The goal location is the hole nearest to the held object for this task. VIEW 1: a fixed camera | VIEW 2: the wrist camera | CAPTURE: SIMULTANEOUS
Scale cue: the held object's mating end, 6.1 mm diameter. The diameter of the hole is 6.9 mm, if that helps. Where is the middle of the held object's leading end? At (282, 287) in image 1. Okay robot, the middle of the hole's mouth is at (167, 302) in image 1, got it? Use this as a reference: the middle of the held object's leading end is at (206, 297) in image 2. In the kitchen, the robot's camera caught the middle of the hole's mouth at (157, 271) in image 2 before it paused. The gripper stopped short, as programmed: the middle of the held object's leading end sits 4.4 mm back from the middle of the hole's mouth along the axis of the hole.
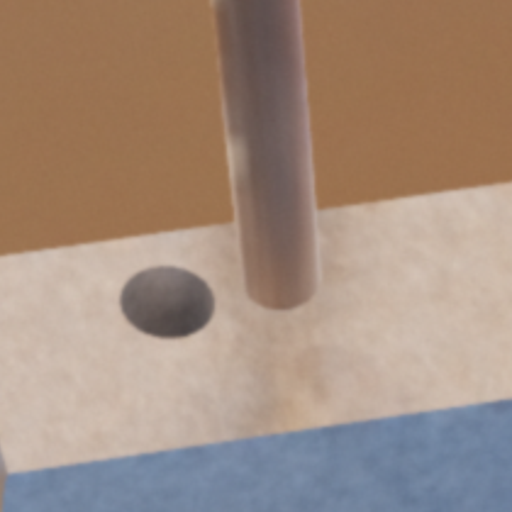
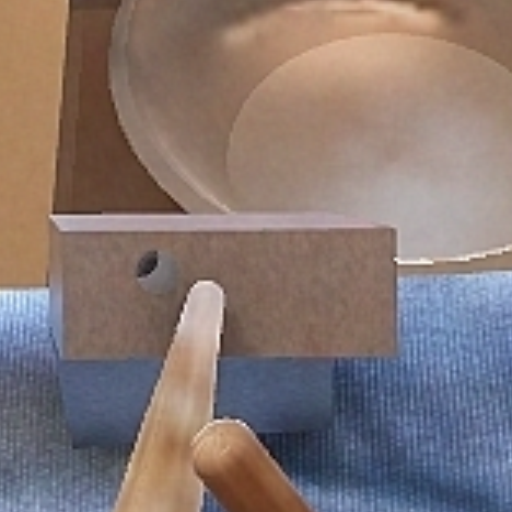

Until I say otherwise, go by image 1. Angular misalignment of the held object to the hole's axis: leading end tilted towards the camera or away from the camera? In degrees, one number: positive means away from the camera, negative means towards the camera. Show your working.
Leading end at (282, 287)
30 mm back along its center line: (259, 43)
If it were straight, that would be at (314, 8)
The difference has a component of 37.1 px towards the camera
At about 10.61 px/mm, that's 37.1 / 10.61 = 3.5 mm
Its tail end leans asin(3.5 / 30) = 7° that way, so its leading end points away from the camera
=> 7
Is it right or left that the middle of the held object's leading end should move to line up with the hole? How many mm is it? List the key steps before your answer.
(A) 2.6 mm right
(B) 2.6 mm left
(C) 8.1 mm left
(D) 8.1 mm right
Leading end at (282, 287), hole at (167, 302)
Gap along the axis ≈ 4.4 mm
Pushed straight in, it lands at (277, 327)
Its miss has a component of 112.4 px right
Scale that way ≈ 13.81 px/mm
Offset = 112.4 / 13.81 = 8.1 mm
=> C
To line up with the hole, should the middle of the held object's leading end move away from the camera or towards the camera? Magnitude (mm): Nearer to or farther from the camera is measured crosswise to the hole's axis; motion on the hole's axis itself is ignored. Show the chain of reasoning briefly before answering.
Leading end at (282, 287), hole at (167, 302)
Gap along the axis ≈ 4.4 mm
Pushed straight in, it lands at (277, 327)
Its miss has a component of 13.0 px towards the camera
Scale that way ≈ 10.48 px/mm
Offset = 13.0 / 10.48 = 1.2 mm
=> Away, 1.2 mm
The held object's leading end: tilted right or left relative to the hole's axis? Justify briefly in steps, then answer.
Leading end at (282, 287)
30 mm back along its center line: (259, 43)
If it were straight, that would be at (314, 8)
The difference has a component of 51.3 px left
At about 14.35 px/mm, that's 51.3 / 14.35 = 3.6 mm
Its tail end leans asin(3.6 / 30) = 7° that way, so its leading end points right
=> Right
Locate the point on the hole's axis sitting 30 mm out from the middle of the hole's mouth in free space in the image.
(195, 25)
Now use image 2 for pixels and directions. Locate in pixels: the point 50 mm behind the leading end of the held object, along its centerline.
(193, 356)
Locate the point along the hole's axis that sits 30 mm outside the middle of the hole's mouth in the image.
(176, 286)
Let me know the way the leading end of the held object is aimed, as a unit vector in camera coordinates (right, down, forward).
[0.12, 0.03, 0.99]
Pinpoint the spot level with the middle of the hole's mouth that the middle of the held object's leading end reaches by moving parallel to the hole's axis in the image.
(203, 295)
